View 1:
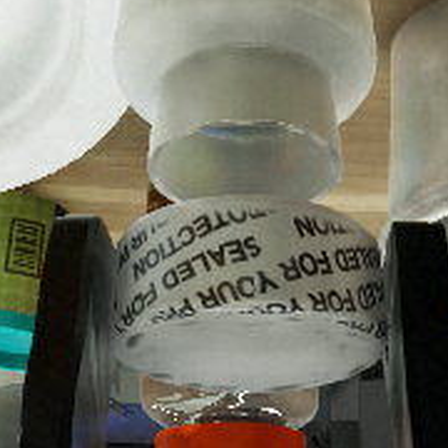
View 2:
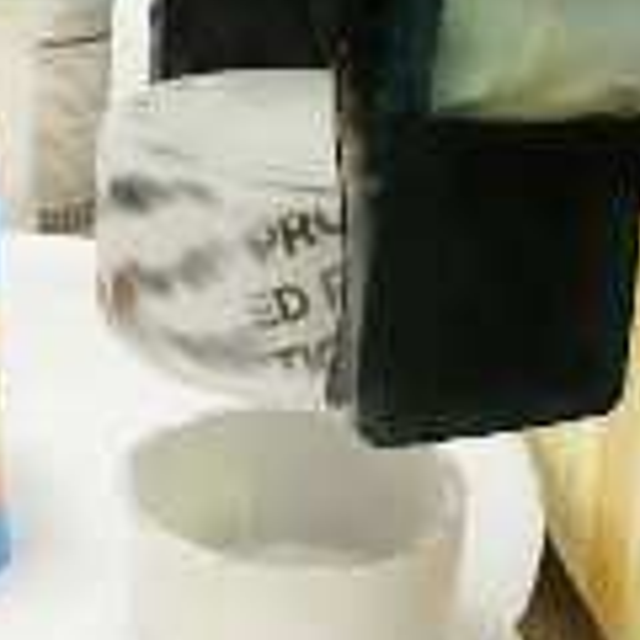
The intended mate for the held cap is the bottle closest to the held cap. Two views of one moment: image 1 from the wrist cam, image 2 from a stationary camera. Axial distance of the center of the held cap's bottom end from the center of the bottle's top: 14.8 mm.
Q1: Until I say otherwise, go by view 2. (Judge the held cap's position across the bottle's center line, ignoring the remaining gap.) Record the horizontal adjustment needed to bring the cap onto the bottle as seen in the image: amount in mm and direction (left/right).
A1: 2.2 mm left
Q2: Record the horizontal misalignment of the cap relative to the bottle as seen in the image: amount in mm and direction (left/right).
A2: 2.2 mm right
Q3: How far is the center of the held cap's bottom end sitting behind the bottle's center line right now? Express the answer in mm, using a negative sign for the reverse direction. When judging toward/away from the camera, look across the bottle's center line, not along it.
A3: 0.5
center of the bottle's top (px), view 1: (245, 173)
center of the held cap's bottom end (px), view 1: (248, 252)
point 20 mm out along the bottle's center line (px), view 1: (246, 289)
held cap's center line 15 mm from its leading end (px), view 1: (248, 346)
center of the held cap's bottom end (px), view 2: (321, 319)
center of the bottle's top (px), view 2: (292, 478)
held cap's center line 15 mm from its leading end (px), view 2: (331, 146)
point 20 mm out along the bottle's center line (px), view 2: (298, 262)
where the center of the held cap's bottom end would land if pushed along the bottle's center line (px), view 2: (316, 476)
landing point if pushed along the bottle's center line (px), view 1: (247, 167)
